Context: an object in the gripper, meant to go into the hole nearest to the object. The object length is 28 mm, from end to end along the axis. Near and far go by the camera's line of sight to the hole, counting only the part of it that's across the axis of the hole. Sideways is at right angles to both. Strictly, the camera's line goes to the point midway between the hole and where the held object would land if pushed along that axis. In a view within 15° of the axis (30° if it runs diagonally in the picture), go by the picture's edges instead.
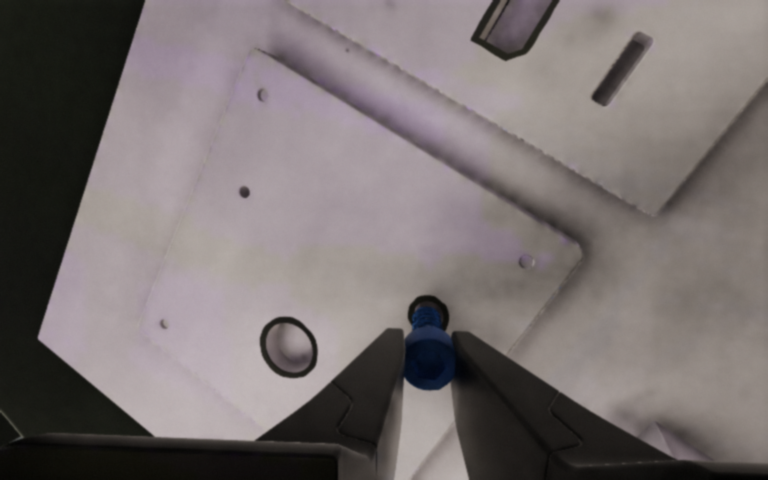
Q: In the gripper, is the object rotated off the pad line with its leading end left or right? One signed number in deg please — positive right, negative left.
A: +3.2

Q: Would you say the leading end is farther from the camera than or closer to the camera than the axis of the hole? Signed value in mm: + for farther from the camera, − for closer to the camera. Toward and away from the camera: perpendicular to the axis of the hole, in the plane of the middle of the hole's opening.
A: 0

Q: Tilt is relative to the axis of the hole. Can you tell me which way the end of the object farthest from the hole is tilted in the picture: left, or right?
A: Right

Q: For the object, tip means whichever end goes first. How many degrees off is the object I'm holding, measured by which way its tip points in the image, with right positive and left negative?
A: -11.8°

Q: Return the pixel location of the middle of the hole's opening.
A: [428, 316]

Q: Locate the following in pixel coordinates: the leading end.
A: [426, 319]

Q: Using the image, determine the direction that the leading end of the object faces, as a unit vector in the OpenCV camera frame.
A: [0.07, -0.20, 0.98]

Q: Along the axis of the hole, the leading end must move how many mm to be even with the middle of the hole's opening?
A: 2 mm

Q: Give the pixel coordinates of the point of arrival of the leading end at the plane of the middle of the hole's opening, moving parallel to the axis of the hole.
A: [427, 316]
